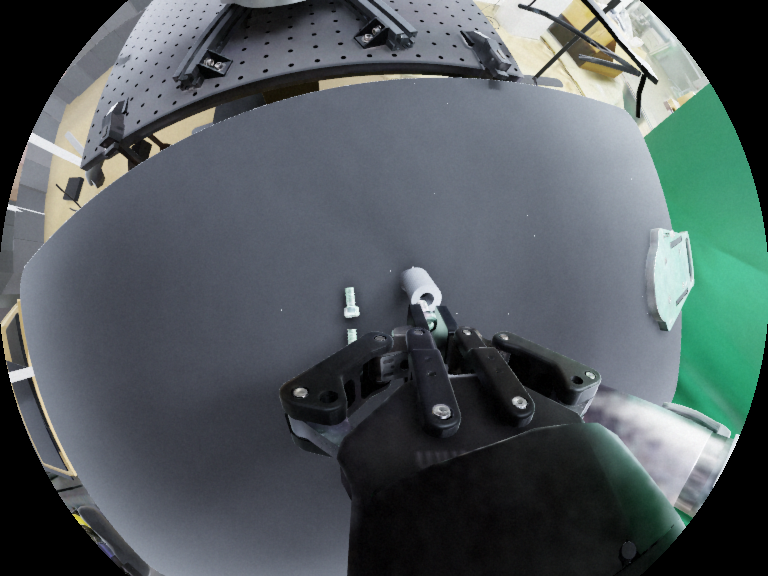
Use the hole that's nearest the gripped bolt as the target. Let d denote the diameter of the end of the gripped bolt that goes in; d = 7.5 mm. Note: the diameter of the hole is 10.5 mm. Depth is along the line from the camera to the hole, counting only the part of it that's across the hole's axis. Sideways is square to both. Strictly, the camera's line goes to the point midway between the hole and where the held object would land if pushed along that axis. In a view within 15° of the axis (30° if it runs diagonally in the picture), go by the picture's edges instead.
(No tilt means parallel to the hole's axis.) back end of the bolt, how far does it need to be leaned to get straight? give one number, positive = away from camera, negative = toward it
-4°

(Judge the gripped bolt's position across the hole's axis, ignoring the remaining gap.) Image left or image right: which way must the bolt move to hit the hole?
Image right

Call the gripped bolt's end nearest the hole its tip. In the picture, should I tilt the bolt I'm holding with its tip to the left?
Yes
